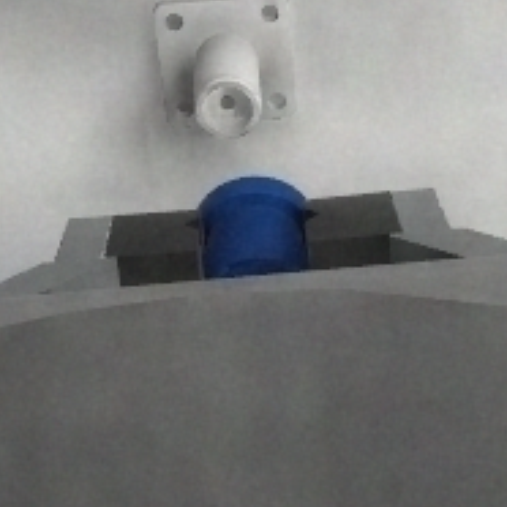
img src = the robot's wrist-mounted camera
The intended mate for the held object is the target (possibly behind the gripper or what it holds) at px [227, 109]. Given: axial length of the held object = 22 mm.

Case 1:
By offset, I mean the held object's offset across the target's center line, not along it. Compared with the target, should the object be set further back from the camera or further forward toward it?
Further forward
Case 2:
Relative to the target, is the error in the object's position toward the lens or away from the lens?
Away from the lens
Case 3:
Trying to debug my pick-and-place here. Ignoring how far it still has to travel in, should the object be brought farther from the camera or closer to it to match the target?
Closer
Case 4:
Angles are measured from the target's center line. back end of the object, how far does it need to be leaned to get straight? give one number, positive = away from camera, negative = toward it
-9°
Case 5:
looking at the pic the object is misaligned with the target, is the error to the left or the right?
to the right
